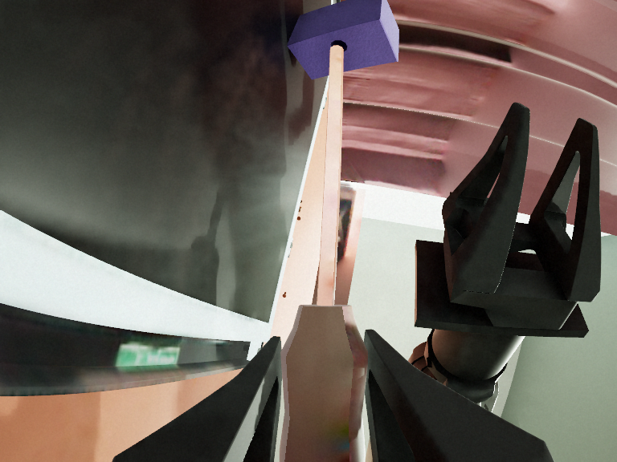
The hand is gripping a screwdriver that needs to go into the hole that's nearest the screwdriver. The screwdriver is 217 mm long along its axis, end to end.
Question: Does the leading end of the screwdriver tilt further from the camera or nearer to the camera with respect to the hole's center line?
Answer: Nearer

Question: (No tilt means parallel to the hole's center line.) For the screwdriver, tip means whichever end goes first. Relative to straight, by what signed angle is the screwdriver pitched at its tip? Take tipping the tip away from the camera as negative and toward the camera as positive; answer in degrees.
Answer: +7°

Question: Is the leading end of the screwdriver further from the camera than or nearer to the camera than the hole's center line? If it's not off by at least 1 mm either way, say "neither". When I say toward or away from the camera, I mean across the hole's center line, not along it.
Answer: Nearer

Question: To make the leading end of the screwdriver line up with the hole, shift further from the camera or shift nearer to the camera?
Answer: Further

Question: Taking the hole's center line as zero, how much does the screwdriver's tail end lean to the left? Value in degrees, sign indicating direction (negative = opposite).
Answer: -10

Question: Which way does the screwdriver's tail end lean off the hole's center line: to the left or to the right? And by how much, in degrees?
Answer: Right, 10°
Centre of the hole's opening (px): (338, 46)
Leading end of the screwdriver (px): (336, 49)
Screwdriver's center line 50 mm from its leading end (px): (337, 146)
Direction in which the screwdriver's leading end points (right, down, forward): [0.04, -0.98, 0.18]
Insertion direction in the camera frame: [0.20, -0.93, 0.31]
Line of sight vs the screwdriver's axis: 46°
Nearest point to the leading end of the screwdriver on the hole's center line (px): (336, 55)
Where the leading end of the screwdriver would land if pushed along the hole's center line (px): (338, 40)
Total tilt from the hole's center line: 12°
